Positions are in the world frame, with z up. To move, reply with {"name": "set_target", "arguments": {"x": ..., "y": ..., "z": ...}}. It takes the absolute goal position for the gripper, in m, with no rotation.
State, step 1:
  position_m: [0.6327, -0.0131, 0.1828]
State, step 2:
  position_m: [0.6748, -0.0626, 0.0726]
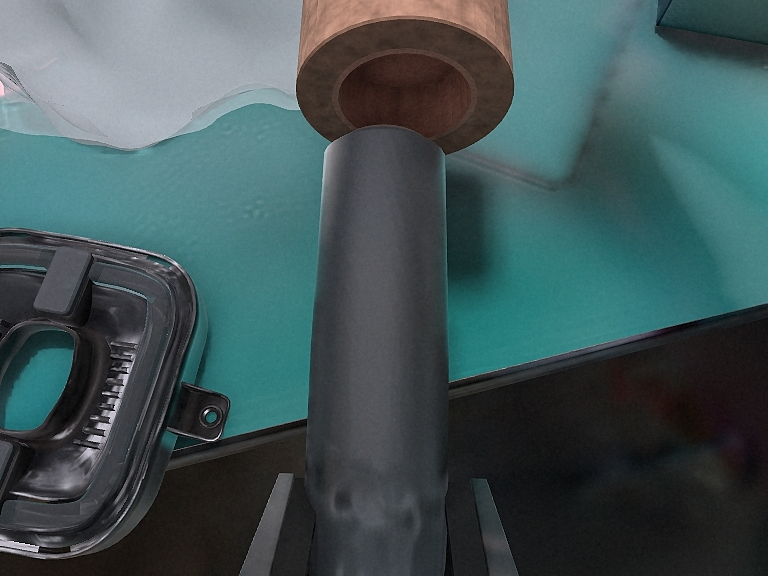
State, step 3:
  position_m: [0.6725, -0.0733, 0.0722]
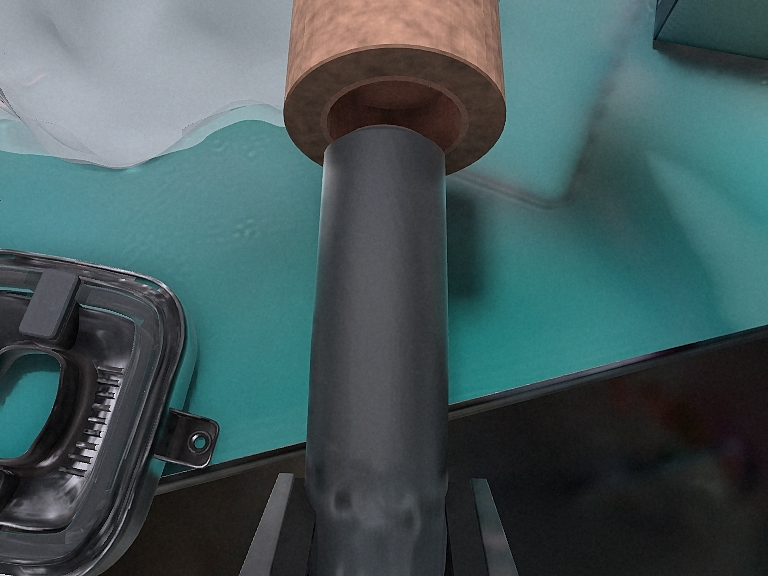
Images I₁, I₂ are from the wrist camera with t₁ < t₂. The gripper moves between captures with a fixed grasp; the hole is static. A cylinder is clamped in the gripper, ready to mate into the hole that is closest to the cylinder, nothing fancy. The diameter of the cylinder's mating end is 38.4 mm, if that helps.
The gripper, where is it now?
[0.6725, -0.0733, 0.0722]
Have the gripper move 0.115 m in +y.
{"name": "set_target", "arguments": {"x": 0.6725, "y": 0.0417, "z": 0.0722}}
